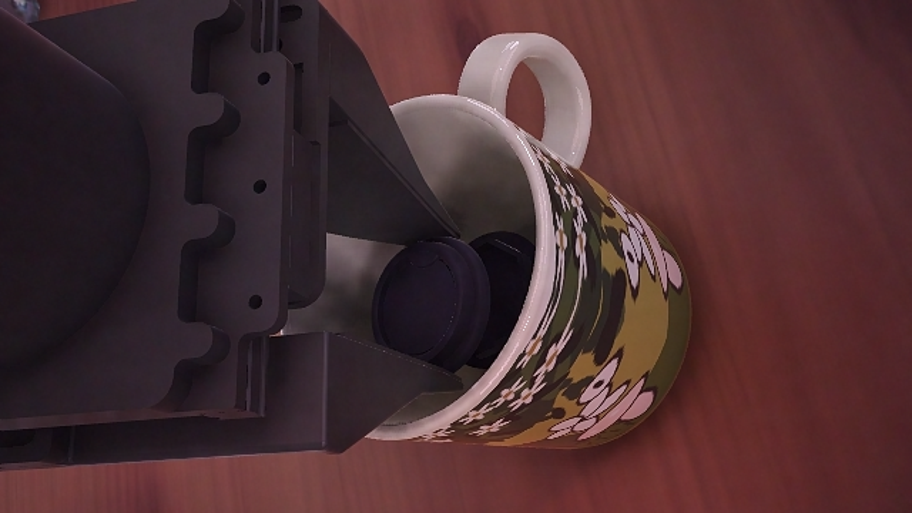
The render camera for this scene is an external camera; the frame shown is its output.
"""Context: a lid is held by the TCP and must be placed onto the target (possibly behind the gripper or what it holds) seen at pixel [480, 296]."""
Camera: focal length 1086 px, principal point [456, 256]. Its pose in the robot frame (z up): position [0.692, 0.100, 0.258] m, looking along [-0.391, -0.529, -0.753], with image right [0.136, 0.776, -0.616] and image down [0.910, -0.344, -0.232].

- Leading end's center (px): [435, 308]
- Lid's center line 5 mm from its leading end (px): [421, 305]
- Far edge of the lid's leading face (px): [387, 292]
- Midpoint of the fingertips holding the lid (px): [438, 316]
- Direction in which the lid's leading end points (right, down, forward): [0.67, 0.21, 0.72]

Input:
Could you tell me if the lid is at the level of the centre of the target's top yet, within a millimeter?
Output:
No
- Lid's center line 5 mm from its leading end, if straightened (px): [422, 304]
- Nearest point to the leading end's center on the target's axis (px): [455, 287]

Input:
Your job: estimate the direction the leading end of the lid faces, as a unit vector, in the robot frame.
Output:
[0.00, 0.07, -1.00]

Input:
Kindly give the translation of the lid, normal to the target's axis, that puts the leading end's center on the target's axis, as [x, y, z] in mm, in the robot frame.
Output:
[-3.1, 7.0, 0.0]

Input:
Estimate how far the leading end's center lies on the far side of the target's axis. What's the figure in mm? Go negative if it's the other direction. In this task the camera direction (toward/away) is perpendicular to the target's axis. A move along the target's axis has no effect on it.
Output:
+4.2

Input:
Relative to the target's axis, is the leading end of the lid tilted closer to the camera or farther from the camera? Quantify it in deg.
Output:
3° closer

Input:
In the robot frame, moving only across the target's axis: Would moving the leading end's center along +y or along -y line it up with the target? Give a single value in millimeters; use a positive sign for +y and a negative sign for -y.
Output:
+7.0

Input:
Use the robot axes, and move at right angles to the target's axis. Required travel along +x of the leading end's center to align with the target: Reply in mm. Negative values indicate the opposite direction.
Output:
-3.1

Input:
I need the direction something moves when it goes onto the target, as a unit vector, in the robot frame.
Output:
[0.00, 0.00, -1.00]
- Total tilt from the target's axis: 4°
